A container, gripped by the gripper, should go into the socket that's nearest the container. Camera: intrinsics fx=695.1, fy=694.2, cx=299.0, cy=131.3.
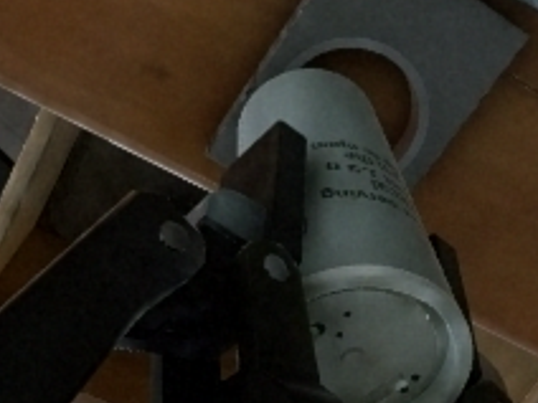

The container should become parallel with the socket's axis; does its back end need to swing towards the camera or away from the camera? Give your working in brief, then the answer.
If it were straight, the container would be seen about 18° from end-on
It's seen about 27° from end-on
Its back end leans 27 - 18 = 9° away from the camera, so its leading end points towards the camera
=> towards

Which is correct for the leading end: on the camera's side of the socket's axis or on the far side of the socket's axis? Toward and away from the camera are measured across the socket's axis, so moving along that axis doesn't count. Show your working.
Leading end at (307, 131), socket at (349, 117)
Gap along the axis ≈ 15.1 mm
Pushed straight in, it lands at (304, 117)
Its miss has a component of 12.4 px towards the camera
Scale that way ≈ 3.01 px/mm
Offset = 12.4 / 3.01 = 4.1 mm
=> camera's side

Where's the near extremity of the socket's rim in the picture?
(330, 50)

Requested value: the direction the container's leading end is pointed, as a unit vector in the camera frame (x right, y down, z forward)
[-0.08, -0.44, 0.89]

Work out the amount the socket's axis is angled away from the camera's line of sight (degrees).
18°
